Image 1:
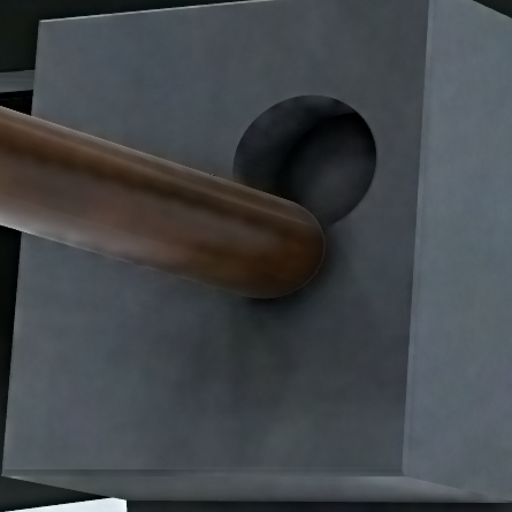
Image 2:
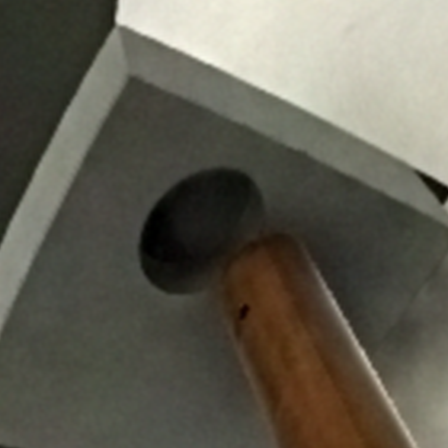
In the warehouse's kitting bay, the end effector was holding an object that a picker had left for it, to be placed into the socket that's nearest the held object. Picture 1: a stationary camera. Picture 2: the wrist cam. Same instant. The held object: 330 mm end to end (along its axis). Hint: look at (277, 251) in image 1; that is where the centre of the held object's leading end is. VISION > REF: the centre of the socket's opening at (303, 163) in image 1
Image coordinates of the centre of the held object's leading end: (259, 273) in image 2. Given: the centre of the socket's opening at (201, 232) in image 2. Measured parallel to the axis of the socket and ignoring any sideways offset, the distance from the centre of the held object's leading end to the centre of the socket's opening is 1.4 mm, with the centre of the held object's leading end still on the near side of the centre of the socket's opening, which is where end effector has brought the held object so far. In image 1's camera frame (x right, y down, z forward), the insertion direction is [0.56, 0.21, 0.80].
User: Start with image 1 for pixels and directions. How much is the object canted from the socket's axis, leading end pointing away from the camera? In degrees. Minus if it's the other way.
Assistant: +1.0

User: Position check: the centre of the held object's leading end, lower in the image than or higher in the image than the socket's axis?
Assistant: lower

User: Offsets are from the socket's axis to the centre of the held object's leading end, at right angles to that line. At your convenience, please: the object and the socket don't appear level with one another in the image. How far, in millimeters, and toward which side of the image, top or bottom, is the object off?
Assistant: Toward the bottom, 11.4 mm

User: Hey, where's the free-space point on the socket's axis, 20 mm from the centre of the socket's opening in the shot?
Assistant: (212, 131)

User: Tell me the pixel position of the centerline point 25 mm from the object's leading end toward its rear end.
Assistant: (163, 216)

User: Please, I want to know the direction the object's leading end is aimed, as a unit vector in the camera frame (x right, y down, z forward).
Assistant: [0.55, 0.20, 0.81]

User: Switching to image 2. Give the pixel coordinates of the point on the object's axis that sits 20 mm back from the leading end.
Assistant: (291, 339)

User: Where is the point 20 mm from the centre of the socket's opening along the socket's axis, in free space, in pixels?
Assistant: (224, 297)

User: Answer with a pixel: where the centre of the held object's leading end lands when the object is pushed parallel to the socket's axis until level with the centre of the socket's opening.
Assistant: (257, 269)

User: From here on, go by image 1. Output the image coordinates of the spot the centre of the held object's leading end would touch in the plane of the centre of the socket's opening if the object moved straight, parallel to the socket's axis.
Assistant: (283, 253)
